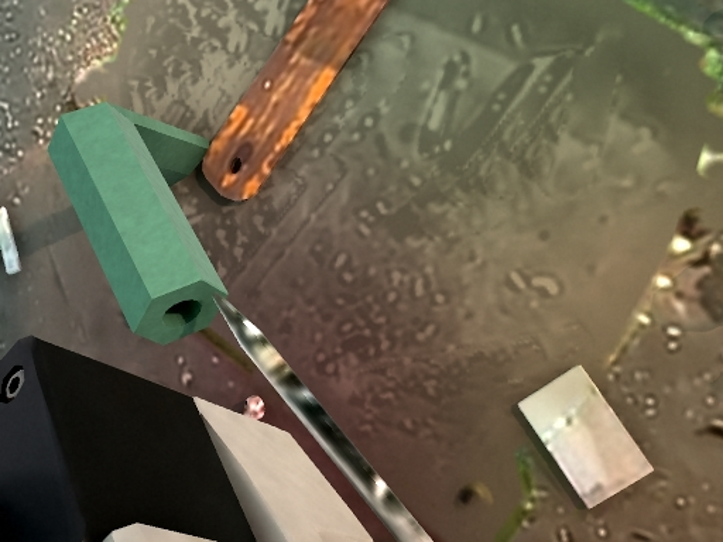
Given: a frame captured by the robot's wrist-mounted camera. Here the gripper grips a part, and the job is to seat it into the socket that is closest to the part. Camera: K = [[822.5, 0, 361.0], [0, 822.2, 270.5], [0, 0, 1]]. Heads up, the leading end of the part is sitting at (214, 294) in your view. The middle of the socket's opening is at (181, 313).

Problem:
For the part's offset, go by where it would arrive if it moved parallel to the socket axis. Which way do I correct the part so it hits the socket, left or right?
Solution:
left
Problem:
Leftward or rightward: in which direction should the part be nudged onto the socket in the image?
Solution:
Leftward
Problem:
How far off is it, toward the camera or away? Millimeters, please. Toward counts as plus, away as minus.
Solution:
+5.2 mm
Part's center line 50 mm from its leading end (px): (356, 469)
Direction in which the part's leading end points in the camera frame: [-0.63, -0.69, 0.36]
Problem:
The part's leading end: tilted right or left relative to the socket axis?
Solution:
Left
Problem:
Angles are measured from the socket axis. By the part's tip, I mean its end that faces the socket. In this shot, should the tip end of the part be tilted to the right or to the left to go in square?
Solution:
It should be tilted to the right.
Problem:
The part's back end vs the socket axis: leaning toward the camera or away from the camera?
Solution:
Away
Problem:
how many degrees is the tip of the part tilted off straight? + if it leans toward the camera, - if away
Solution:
+5°
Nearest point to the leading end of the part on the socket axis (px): (186, 322)
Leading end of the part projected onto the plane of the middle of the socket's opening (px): (209, 285)
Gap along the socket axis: 0.0028 m
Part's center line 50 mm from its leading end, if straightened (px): (320, 487)
